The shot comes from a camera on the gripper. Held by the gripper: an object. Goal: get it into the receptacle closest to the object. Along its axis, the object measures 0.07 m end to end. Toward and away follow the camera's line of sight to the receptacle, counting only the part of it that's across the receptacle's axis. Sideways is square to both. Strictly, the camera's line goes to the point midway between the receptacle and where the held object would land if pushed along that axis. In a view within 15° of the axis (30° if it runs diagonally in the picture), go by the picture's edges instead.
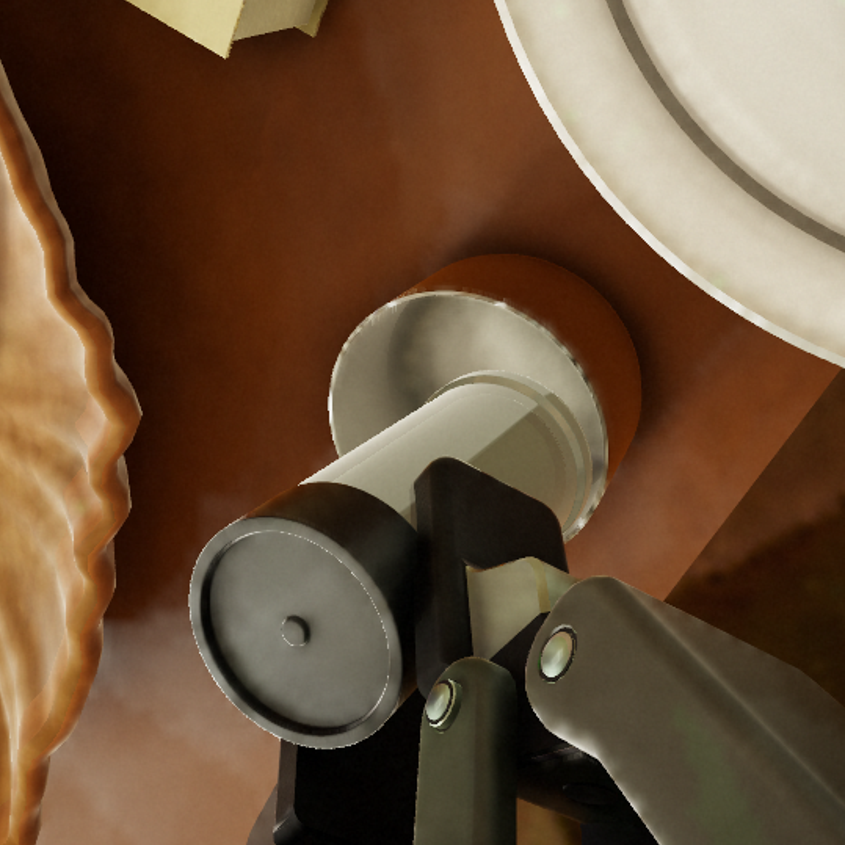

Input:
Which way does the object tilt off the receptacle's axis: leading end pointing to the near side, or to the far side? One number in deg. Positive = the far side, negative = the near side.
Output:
4
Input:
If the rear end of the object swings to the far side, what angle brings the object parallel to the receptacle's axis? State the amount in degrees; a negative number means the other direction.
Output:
4
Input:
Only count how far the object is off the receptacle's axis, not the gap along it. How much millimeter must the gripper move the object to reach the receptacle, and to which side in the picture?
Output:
9 mm to the left
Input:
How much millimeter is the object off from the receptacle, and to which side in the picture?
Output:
9 mm to the right
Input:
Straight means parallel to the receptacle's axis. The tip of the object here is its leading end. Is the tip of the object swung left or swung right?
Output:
It's swung right.
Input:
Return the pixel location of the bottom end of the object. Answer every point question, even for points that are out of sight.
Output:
(502, 459)
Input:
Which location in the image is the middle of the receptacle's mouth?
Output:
(460, 434)
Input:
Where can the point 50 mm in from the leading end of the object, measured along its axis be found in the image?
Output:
(367, 572)
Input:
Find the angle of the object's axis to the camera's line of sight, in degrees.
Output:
30°
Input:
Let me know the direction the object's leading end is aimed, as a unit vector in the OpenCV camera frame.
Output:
[0.47, -0.27, 0.84]
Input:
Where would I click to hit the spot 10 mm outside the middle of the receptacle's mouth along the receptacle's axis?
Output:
(439, 458)
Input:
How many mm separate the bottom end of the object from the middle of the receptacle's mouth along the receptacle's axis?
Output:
3 mm
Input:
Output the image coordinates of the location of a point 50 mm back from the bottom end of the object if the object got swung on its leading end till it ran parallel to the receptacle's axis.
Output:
(380, 609)
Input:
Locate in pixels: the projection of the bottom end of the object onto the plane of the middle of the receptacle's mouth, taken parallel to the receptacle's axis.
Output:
(507, 453)
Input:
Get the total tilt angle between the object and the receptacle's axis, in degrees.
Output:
7°
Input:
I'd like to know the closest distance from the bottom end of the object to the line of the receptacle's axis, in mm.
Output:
9 mm
